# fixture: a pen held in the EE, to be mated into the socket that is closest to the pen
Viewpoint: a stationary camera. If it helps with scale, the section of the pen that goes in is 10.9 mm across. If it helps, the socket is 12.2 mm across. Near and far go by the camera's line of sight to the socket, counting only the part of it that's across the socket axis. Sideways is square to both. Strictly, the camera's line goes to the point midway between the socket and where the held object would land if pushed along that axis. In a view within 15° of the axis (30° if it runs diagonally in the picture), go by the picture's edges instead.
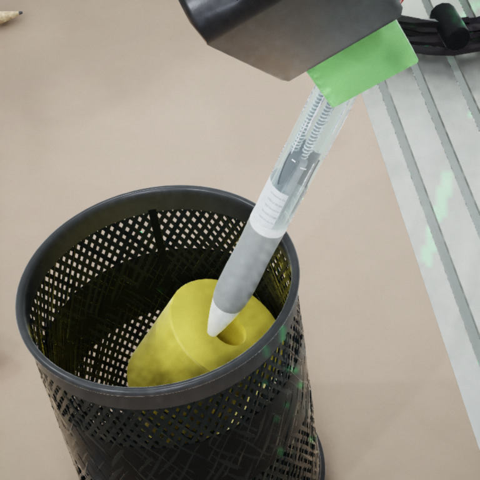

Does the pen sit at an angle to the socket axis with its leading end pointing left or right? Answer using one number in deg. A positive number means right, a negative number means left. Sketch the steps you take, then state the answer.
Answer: Leading end at (212, 332)
50 mm back along its center line: (267, 224)
If it were straight, that would be at (292, 227)
The difference has a component of 21.4 px left
At about 3.63 px/mm, that's 21.4 / 3.63 = 5.9 mm
Its back end leans asin(5.9 / 50) = 7° that way, so its leading end points right
Answer: 7
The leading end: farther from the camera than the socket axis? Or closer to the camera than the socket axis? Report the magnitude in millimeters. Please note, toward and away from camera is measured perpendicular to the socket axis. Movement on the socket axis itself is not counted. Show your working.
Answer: Leading end at (212, 332), socket at (228, 329)
Gap along the axis ≈ 2.8 mm
Pushed straight in, it lands at (208, 338)
Its miss has a component of 19.4 px closer to the camera
Scale that way ≈ 2.23 px/mm
Offset = 19.4 / 2.23 = 8.7 mm
Answer: closer, 8.7 mm
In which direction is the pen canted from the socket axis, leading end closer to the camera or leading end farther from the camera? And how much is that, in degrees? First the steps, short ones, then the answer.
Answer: If it were straight, the pen would be seen about 47° from end-on
It's seen about 41° from end-on
Its back end leans 47 - 41 = 6° closer to the camera, so its leading end points farther from the camera
Answer: farther, 6°
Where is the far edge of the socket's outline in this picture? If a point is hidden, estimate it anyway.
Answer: (236, 318)
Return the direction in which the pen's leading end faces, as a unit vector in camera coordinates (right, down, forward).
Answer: [-0.32, 0.64, 0.70]
